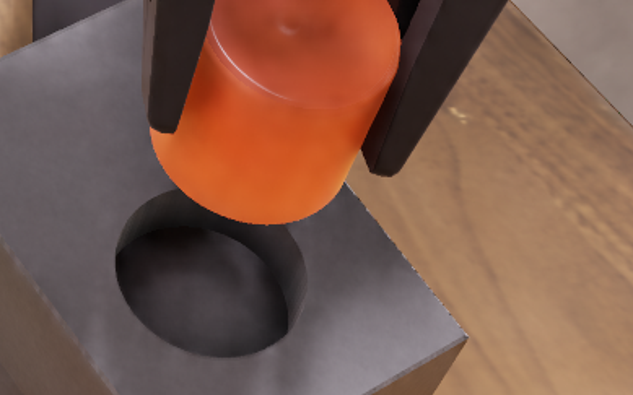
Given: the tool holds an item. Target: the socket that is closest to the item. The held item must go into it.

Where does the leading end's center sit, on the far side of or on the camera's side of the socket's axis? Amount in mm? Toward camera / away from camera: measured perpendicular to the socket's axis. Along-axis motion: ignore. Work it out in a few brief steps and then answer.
Leading end at (250, 138), socket at (212, 270)
Gap along the axis ≈ 34.2 mm
Pushed straight in, it lands at (194, 268)
Its miss has a component of 5.3 px towards the camera
Scale that way ≈ 5.83 px/mm
Offset = 5.3 / 5.83 = 0.9 mm
Answer: Camera's side, 0.9 mm

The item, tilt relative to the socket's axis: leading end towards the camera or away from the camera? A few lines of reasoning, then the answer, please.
Leading end at (250, 138)
20 mm back along its center line: (290, 48)
If it were straight, that would be at (287, 50)
The difference has a component of 3.6 px away from the camera
At about 6.28 px/mm, that's 3.6 / 6.28 = 0.6 mm
Its back end leans asin(0.6 / 20) = 2° that way, so its leading end points towards the camera
Answer: Towards
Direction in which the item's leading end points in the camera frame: [-0.27, 0.48, 0.83]
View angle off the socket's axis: 33°
